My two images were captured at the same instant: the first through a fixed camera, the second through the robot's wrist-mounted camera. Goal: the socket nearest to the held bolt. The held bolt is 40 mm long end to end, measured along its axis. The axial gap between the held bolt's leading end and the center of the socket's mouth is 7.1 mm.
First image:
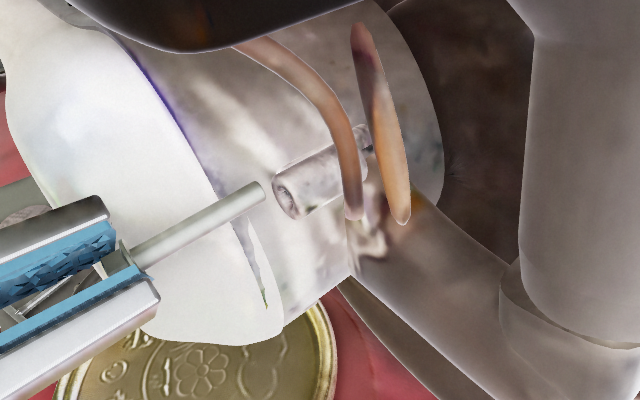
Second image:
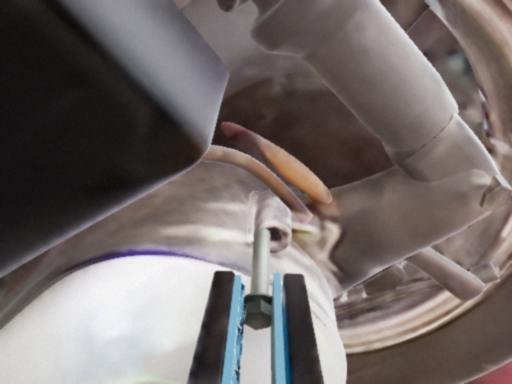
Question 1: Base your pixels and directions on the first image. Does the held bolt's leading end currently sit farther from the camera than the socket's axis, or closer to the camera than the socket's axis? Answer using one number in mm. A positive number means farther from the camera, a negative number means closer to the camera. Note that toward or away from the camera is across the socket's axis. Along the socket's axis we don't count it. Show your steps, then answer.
The first image: leading end at (261, 189), socket at (285, 198)
The second image: leading end at (262, 233), socket at (272, 238)
Let g be the gap along the axis, d the offset away from the first image's camera, and s the offset downward in the first image
s ≈ -5.3 mm
In the first image it looks 4.4 mm out along the axis: 0.93 g + 0.37 d + 0.01 s = 4.4
In the second image it looks -1.6 mm out along the axis: 0.58 g + 0.79 d + 0.2 s = -1.6
Solving: g = 7.1 mm, d = -5.9 mm
=> -5.9
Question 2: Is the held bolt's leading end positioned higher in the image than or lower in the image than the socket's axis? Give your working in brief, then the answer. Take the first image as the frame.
Leading end at (261, 189), socket at (285, 198)
Gap along the axis ≈ 7.1 mm
Pushed straight in, it lands at (283, 178)
Its miss has a component of 19.1 px up in the image
Scale that way ≈ 3.61 px/mm
Offset = 19.1 / 3.61 = 5.3 mm
=> Higher
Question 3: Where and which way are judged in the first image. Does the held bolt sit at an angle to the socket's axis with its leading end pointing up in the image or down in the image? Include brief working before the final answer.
Leading end at (261, 189)
30 mm back along its center line: (152, 251)
If it were straight, that would be at (150, 247)
The difference has a component of 4.2 px down in the image
At about 4.34 px/mm, that's 4.2 / 4.34 = 1.0 mm
Its back end leans asin(1.0 / 30) = 2° that way, so its leading end points up in the image
=> Up
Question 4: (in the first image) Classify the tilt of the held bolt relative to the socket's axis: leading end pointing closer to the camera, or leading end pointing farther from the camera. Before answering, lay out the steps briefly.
If it were straight, the held bolt would be seen about 71° from end-on
It's seen about 76° from end-on
Its back end leans 76 - 71 = 5° farther from the camera, so its leading end points closer to the camera
=> Closer
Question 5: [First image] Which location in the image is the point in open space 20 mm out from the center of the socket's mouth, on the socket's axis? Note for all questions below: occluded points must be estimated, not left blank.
(223, 233)
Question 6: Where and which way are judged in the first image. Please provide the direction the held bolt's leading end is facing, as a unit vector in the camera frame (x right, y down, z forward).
[0.80, -0.49, 0.35]
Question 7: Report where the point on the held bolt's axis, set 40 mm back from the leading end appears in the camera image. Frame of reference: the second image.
(258, 321)
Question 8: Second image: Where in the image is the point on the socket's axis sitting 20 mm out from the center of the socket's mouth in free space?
(271, 271)
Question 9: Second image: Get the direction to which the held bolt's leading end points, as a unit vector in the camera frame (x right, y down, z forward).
[0.04, -0.58, 0.81]
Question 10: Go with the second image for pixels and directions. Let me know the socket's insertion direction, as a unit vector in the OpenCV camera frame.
[0.05, -0.49, 0.87]
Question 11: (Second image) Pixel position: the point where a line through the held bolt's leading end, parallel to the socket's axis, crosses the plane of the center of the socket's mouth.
(263, 222)
